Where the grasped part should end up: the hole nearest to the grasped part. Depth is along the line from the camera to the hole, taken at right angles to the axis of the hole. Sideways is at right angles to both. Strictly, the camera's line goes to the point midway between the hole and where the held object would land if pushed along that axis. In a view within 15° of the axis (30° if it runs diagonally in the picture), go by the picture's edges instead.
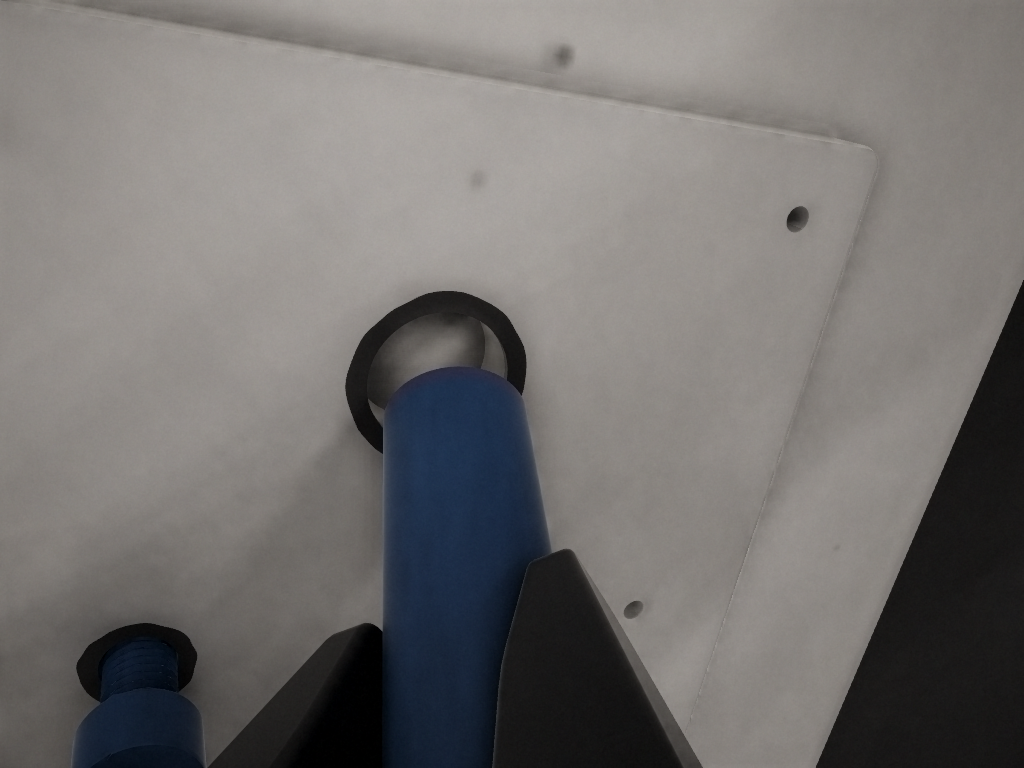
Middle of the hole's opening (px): x=439, y=381
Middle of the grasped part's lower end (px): x=455, y=417
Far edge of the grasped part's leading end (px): x=487, y=459
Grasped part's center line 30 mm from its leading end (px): x=478, y=659
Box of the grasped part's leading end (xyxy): [383, 363, 525, 466]
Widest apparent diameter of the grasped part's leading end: 143 px
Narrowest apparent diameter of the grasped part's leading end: 102 px
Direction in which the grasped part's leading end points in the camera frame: [-0.12, -0.66, 0.74]
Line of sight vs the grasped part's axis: 44 degrees
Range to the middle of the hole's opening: 9.9 cm
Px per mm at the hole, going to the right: 8.6
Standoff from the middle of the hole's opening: 0.0059 m
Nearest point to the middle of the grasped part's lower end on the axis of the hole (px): x=454, y=403
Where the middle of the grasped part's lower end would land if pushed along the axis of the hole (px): x=440, y=395
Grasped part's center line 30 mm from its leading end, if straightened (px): x=565, y=581

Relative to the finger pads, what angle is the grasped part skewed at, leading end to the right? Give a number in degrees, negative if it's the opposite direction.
-2

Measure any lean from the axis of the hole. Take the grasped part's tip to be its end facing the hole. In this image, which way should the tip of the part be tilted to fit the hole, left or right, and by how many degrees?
Left, 19 degrees

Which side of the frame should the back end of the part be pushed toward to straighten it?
Right

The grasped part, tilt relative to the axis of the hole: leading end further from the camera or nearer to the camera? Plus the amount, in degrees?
Nearer, 7 degrees

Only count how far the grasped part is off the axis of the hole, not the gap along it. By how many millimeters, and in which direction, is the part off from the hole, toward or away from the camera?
1.7 mm away from the camera

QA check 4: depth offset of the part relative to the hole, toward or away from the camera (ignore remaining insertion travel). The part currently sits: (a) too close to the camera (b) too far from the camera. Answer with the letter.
b
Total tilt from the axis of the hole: 21 degrees
